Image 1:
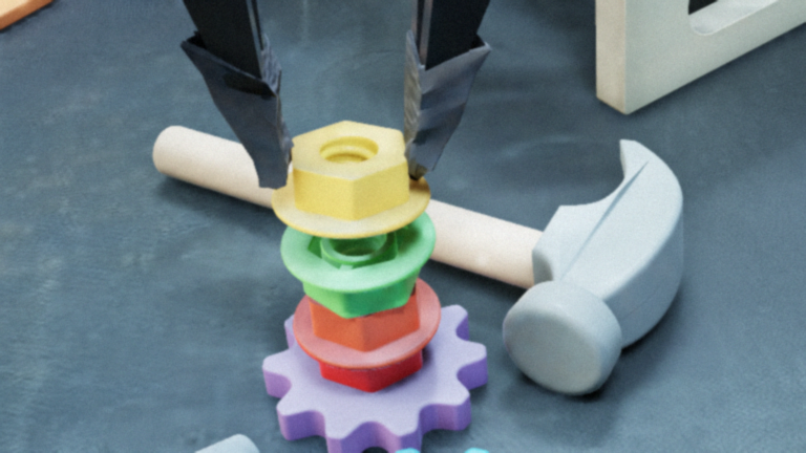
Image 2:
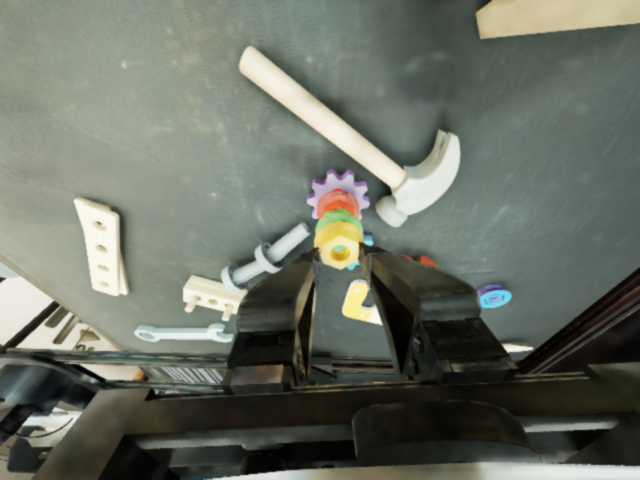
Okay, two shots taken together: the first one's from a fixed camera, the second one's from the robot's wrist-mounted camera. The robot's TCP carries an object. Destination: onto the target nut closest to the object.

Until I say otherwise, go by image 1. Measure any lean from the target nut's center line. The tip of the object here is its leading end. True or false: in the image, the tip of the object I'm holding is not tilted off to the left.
False
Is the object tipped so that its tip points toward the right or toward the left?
Its tip points toward the left.
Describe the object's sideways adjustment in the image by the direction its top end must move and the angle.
Left, 4°
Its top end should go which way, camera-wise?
Toward the camera.
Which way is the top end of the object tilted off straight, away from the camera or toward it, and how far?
Away from the camera, 8 degrees
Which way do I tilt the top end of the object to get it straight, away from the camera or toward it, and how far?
Toward the camera, 8 degrees
